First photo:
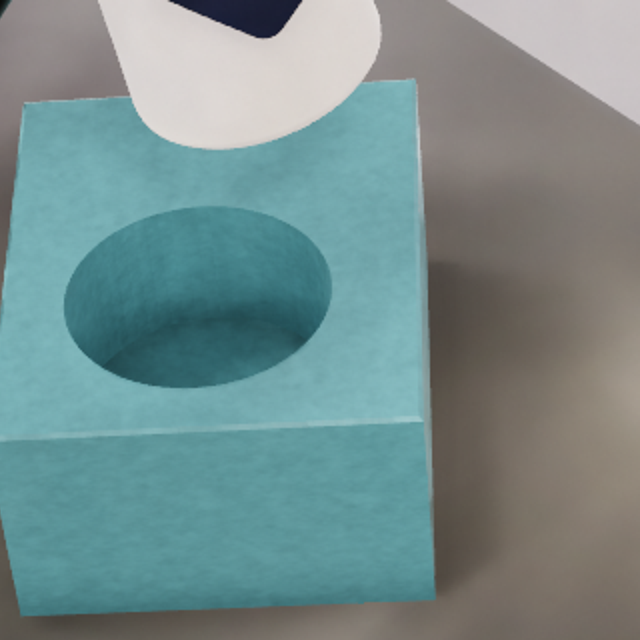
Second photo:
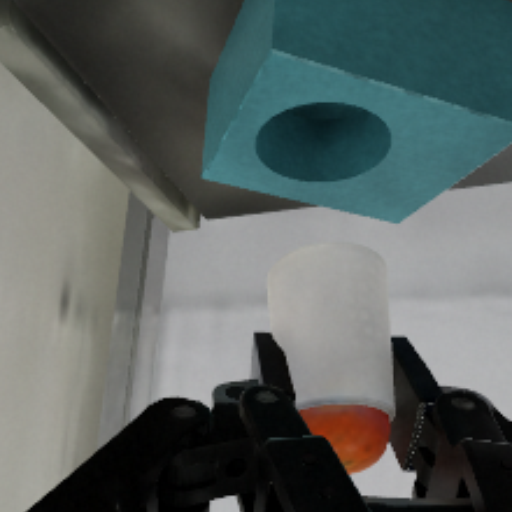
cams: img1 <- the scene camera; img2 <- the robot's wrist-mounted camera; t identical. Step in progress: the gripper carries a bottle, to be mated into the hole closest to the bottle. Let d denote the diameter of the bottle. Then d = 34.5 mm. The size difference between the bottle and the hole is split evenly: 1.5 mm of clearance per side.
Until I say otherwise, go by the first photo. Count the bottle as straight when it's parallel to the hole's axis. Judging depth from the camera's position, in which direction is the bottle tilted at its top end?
Away from the camera's position

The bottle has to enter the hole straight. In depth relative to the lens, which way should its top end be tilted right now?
Toward the lens

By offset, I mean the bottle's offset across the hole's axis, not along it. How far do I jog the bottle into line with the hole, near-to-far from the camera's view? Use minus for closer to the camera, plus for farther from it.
-7.6 mm

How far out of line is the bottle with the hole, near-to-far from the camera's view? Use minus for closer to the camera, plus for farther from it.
+7.6 mm

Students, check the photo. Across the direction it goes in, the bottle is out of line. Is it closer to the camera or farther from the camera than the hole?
Farther

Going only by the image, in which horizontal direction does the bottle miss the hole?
Rightward

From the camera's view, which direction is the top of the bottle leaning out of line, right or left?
Left

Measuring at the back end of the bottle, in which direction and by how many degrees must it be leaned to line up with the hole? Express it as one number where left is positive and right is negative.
-12°

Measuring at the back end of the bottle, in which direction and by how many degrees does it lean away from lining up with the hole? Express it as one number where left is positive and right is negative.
+12°
